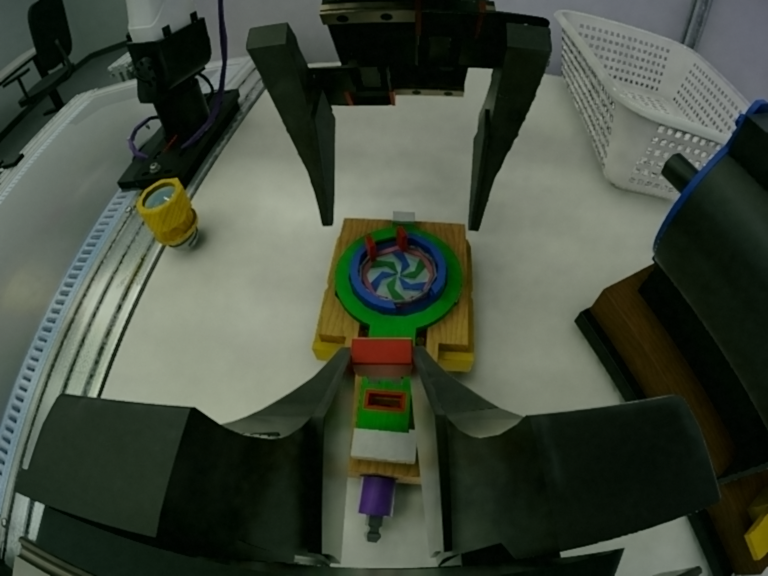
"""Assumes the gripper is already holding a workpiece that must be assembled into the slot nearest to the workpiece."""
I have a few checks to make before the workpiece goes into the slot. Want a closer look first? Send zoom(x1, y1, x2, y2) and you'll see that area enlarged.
zoom(320, 280, 480, 440)
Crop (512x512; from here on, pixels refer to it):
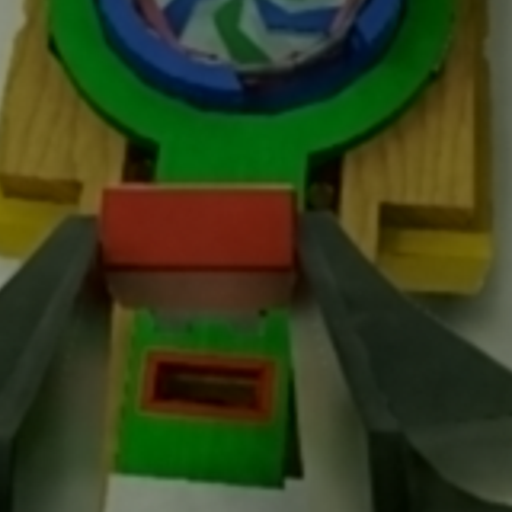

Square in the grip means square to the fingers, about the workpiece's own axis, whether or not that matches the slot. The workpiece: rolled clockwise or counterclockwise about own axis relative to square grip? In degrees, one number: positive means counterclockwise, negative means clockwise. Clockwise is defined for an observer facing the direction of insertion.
-1

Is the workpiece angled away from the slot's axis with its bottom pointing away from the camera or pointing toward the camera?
away

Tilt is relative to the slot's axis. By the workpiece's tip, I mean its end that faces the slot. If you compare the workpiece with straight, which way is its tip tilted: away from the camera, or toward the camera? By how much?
Away from the camera, 9 degrees

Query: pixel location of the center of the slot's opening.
(208, 385)

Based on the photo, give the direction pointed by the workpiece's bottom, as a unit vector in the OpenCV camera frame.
[0.03, 0.43, 0.90]

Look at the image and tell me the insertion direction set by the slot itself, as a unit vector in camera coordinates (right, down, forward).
[0.04, 0.57, 0.82]

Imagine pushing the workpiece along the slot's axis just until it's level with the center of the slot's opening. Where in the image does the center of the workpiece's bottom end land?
(217, 383)
